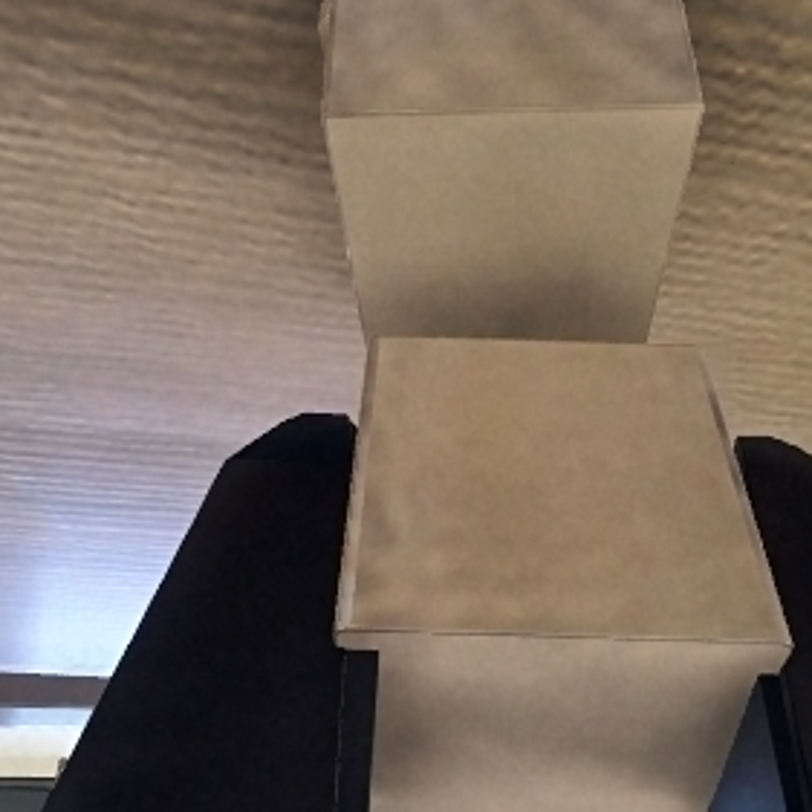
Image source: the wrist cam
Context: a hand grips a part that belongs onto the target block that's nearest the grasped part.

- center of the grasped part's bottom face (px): [527, 451]
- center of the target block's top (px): [506, 336]
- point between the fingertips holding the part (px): [532, 501]
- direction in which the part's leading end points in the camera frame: [0.00, -0.69, 0.73]
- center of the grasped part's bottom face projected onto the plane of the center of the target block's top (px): [521, 348]
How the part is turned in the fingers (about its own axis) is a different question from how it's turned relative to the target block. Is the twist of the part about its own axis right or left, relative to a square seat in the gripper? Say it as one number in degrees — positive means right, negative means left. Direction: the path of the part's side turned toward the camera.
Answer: -1.2
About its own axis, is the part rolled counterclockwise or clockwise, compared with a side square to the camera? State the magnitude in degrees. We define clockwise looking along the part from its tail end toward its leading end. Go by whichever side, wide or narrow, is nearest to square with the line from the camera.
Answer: clockwise, 6.0°
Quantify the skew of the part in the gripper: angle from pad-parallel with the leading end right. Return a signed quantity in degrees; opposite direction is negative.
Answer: 0.2
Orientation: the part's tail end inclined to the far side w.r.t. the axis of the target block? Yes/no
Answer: no
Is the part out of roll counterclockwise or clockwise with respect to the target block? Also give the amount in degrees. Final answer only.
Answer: clockwise, 2.8°
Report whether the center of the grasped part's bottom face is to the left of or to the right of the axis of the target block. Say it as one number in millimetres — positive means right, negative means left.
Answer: 1.5
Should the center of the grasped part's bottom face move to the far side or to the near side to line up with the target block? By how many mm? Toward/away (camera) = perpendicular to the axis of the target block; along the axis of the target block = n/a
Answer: near side, 2.4 mm
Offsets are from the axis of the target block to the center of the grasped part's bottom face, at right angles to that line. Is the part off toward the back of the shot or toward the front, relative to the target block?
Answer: Toward the back
